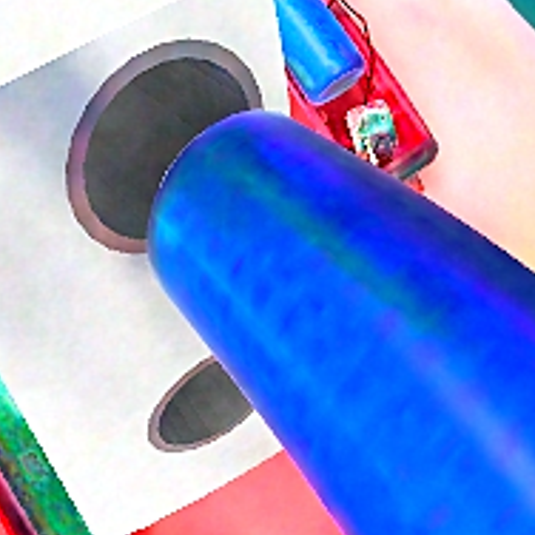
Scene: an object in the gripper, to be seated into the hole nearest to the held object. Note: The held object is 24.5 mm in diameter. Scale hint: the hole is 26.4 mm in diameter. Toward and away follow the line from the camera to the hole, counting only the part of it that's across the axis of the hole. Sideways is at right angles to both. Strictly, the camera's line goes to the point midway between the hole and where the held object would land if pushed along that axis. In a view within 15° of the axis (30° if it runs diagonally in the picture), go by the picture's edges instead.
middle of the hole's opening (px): (173, 154)
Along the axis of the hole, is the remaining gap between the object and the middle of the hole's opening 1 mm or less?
no
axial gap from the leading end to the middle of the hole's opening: 13.8 mm
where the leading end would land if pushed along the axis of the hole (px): (171, 154)
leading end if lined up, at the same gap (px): (233, 207)
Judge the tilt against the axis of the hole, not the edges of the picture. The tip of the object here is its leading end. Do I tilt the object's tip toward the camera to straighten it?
Yes.
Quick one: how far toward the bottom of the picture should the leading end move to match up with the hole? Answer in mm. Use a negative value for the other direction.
-0.1
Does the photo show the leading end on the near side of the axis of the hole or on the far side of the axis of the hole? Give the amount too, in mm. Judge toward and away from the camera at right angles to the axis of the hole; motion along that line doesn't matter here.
near side, 0.2 mm
